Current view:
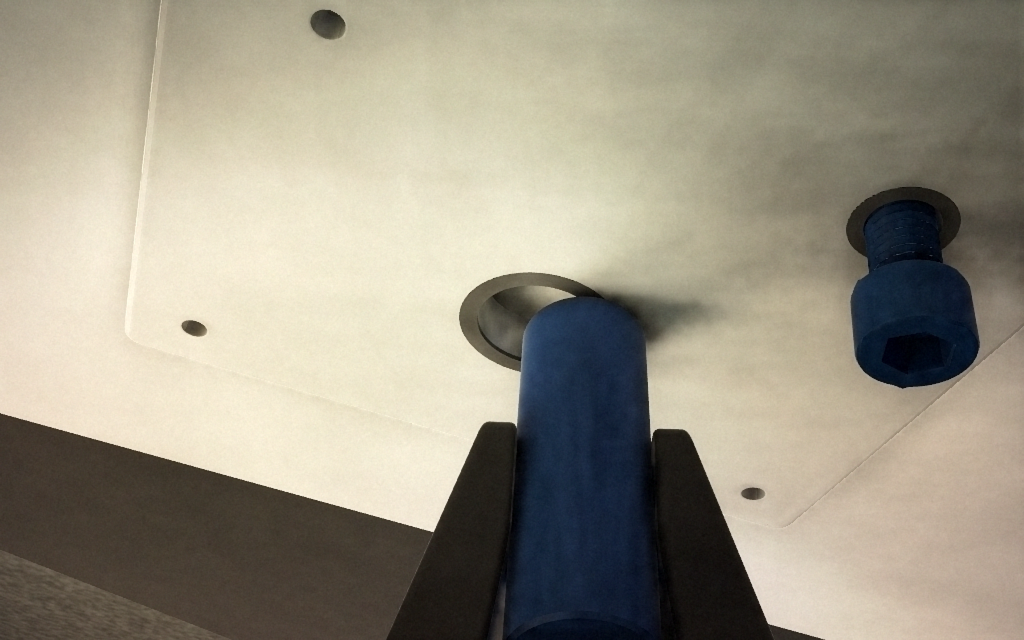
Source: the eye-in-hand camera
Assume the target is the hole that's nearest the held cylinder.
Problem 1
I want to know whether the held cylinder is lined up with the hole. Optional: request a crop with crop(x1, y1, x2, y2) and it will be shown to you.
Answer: crop(290, 110, 820, 640)
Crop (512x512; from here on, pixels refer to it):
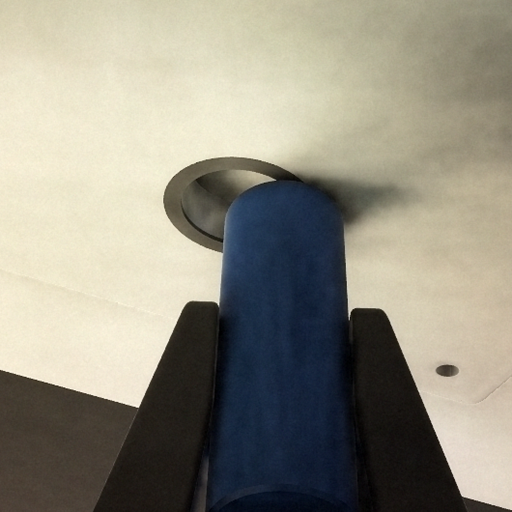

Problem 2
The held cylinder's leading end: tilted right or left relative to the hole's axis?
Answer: left

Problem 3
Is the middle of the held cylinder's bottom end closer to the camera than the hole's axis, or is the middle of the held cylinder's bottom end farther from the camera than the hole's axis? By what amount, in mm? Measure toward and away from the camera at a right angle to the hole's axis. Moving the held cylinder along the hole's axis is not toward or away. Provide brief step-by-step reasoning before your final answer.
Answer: Leading end at (284, 223), hole at (240, 209)
Gap along the axis ≈ 2.6 mm
Pushed straight in, it lands at (285, 208)
Its miss has a component of 6.1 px closer to the camera
Scale that way ≈ 4.44 px/mm
Offset = 6.1 / 4.44 = 1.4 mm
Answer: closer, 1.4 mm

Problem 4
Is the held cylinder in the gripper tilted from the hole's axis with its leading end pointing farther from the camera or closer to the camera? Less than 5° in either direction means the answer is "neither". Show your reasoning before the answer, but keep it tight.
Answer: If it were straight, the held cylinder would be seen about 52° from end-on
It's seen about 42° from end-on
Its back end leans 52 - 42 = 10° closer to the camera, so its leading end points farther from the camera
Answer: farther
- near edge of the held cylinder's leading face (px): (289, 177)
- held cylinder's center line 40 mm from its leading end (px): (282, 462)
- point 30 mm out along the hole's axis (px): (214, 395)
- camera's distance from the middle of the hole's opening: 15.6 cm
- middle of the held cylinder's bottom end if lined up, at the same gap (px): (238, 223)
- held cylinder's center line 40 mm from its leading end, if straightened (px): (255, 492)
